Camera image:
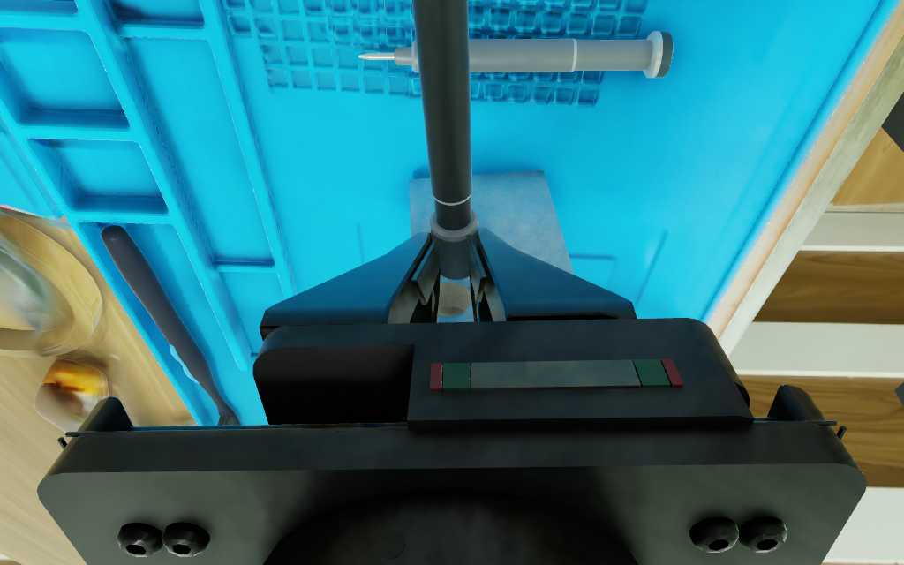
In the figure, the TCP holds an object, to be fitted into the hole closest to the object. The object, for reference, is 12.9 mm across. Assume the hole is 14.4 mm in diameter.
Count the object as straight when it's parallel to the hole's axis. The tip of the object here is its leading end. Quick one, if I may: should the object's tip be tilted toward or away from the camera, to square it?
Toward

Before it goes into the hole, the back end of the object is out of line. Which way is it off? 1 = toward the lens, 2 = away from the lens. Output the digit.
1

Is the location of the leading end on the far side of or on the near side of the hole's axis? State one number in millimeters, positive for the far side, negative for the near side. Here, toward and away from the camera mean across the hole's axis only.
-2.1

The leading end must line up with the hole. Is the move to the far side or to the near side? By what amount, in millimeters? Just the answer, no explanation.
2.1 mm to the far side

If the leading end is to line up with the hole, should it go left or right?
Left

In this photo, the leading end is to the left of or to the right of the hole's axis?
Right

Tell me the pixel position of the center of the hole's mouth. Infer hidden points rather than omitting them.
[449, 298]

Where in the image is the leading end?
[456, 263]

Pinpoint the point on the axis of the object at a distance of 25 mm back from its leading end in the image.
[452, 203]

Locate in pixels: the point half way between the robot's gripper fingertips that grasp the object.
[456, 255]

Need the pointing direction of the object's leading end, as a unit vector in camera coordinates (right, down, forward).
[0.05, 0.60, 0.80]

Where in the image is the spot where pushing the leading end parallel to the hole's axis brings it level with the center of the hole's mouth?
[458, 303]
